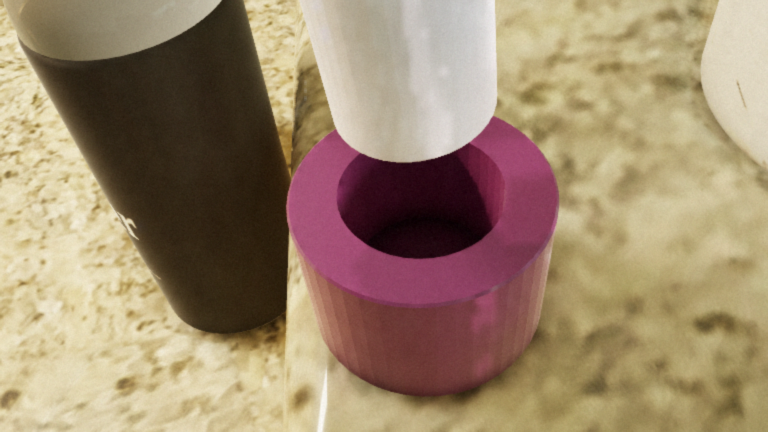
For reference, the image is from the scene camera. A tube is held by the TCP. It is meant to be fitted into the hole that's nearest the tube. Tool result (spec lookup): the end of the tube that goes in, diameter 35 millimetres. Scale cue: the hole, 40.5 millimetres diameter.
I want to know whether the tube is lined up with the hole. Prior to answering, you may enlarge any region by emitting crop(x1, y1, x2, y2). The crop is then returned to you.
crop(240, 0, 580, 340)
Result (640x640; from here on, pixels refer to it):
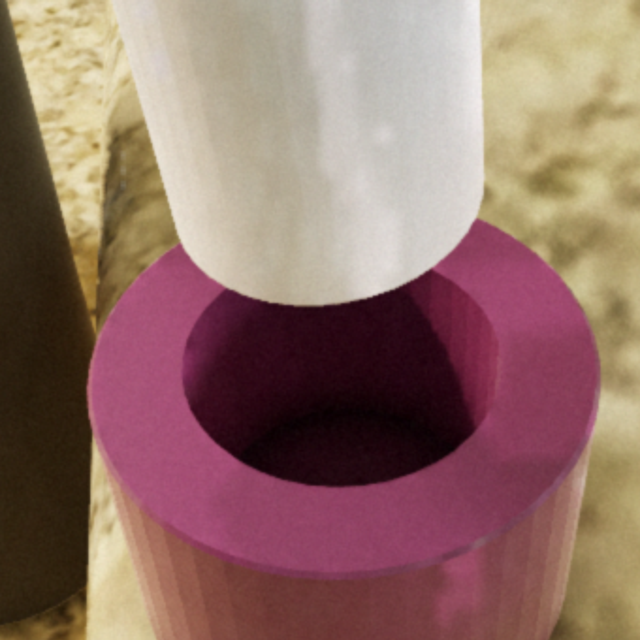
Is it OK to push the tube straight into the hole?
Not yet. Tilt the tube's upper end 5 degrees right, pivoting on its bottom. Then push it straight in.
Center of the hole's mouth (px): [339, 359]
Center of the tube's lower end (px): [328, 200]
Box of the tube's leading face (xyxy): [178, 102, 483, 313]
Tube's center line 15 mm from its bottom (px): [310, 92]
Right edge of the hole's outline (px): [500, 349]
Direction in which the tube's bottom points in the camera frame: [0.16, 0.62, 0.77]
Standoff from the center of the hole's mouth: 26.0 mm
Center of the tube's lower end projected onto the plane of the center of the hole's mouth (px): [337, 355]
